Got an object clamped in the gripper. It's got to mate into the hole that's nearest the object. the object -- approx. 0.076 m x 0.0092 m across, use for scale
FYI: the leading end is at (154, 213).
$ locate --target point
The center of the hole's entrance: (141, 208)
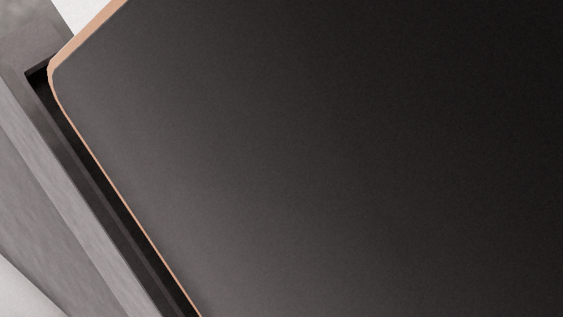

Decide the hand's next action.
Move the object 2.0 mm toward the top of the picture and 0.7 mm away from the viewer. Then slide it straight in.
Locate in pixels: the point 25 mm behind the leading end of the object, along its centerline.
(205, 199)
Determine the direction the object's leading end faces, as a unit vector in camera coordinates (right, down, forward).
[-0.41, 0.24, 0.88]
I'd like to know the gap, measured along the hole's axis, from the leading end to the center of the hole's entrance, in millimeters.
8.1 mm
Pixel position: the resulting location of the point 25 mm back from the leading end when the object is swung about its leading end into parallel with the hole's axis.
(202, 198)
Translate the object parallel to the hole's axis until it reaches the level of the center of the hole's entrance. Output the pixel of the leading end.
(141, 218)
